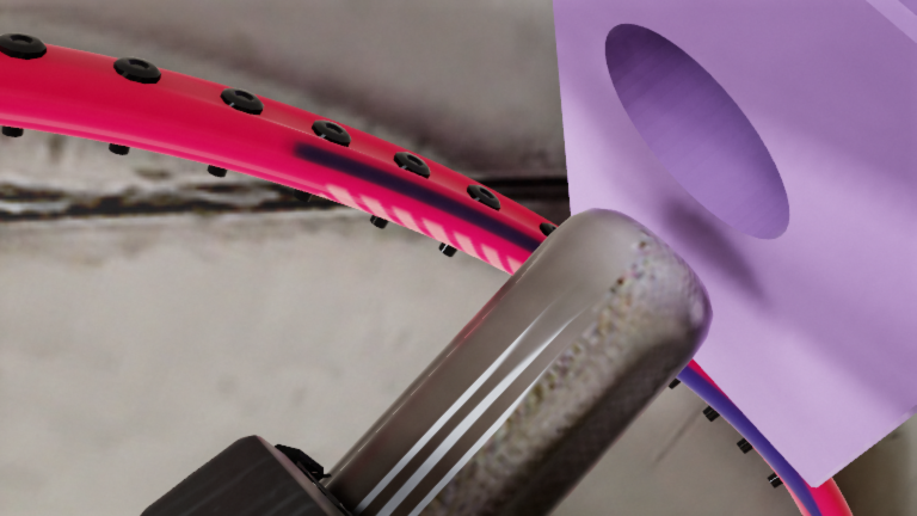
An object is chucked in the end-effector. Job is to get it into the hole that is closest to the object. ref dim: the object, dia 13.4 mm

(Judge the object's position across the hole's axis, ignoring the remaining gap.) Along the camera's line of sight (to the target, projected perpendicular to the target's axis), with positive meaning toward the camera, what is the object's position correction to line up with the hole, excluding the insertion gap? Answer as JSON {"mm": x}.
{"mm": 9.2}
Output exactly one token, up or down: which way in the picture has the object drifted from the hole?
down
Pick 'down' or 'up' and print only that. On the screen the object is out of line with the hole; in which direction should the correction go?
up
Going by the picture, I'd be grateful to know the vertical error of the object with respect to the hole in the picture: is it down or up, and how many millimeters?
Down, 4.9 mm
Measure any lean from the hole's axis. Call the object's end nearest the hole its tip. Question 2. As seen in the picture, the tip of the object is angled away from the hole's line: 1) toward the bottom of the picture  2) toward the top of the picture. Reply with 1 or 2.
2
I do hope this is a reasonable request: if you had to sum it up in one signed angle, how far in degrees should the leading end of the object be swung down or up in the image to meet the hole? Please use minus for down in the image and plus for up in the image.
-8.2°
